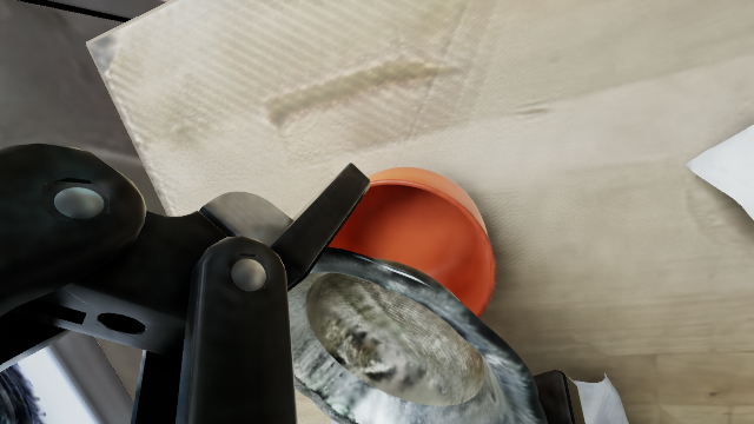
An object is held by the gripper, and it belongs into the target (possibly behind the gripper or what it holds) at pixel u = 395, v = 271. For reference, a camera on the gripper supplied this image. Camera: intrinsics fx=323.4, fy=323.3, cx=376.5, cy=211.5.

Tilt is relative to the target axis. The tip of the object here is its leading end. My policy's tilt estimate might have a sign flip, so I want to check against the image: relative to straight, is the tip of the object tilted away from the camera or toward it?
The tip is tilted toward the camera.
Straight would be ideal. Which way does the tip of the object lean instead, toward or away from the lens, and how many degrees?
Toward the lens, 15°
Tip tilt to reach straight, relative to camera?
15° away from the camera.
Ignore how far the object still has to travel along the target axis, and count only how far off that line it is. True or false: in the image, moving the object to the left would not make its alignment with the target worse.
True
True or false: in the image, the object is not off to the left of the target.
True
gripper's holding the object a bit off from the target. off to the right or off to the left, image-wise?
to the right
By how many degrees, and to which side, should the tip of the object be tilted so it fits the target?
8° to the left
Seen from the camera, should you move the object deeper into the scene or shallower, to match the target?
Shallower
